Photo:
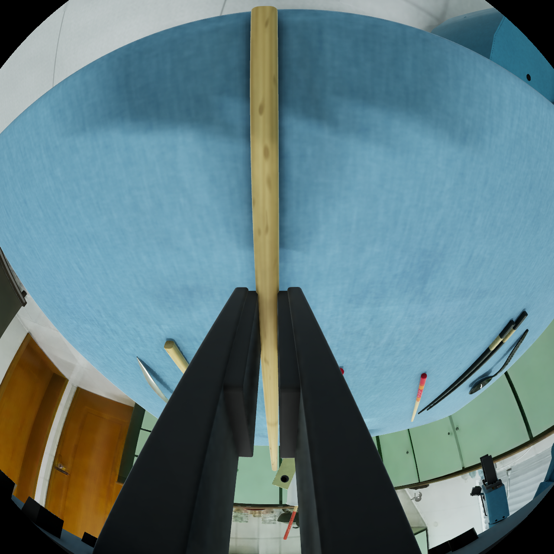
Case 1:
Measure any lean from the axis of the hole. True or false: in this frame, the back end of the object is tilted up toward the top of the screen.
True
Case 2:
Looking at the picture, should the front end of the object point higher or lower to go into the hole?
higher
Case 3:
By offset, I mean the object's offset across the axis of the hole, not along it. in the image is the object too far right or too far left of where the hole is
too far left
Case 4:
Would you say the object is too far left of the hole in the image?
Yes
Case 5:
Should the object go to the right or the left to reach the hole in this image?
The right
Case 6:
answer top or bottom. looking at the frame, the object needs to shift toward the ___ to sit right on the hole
bottom
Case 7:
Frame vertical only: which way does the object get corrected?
Toward the bottom
